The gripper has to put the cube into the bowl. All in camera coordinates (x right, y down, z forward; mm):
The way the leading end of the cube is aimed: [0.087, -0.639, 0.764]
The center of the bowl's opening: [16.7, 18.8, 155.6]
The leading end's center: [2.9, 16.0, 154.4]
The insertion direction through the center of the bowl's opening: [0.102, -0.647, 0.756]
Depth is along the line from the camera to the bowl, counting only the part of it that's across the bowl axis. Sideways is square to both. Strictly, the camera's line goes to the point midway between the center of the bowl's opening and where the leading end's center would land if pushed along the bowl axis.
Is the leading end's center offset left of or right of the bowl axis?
Left
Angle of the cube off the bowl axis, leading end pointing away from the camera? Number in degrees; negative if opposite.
0.6
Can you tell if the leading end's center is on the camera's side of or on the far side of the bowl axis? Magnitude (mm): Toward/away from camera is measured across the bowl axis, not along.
Camera's side, 3 mm
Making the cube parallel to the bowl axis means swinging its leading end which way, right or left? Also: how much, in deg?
Right, 0.8°
